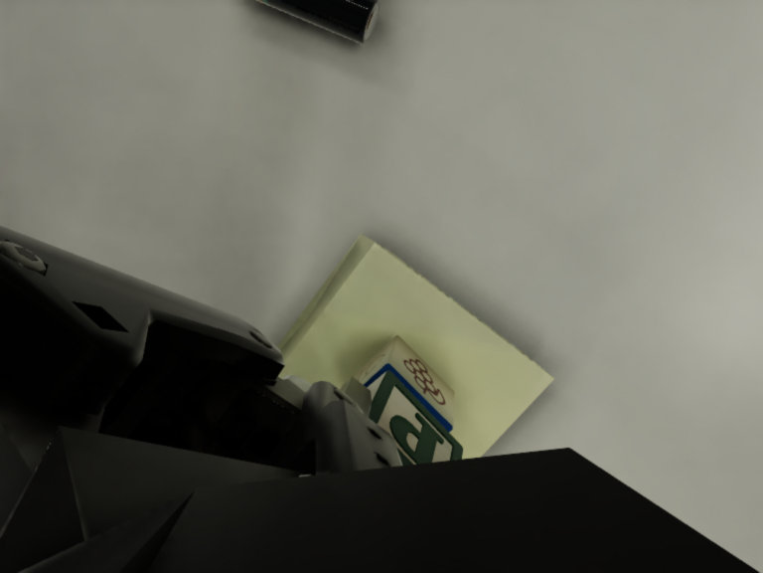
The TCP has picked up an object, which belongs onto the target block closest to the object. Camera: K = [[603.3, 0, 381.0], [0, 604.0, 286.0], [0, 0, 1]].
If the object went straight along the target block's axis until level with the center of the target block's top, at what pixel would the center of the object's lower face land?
(396, 403)

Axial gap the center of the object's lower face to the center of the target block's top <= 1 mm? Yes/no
No

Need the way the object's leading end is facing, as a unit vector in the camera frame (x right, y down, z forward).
[0.21, -0.27, 0.94]

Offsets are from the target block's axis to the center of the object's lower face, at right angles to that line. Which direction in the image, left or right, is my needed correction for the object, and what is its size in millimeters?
Left, 1 mm

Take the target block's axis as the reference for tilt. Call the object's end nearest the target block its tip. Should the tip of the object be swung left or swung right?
It should be swung left.

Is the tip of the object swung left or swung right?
It's swung right.

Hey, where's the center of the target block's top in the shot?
(387, 425)

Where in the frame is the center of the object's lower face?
(387, 438)

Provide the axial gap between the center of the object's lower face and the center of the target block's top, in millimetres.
23 mm

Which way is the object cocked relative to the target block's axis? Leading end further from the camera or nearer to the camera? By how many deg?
Nearer, 3°

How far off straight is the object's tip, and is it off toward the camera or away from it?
3°, toward the camera

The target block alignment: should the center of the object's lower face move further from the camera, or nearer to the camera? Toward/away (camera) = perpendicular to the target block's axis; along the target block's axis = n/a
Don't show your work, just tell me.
Further

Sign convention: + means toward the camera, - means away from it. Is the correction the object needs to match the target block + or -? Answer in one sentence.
The correction is -.

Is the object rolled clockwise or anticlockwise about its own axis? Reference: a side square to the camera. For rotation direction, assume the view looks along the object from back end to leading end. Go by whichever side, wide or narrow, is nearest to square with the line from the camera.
Clockwise
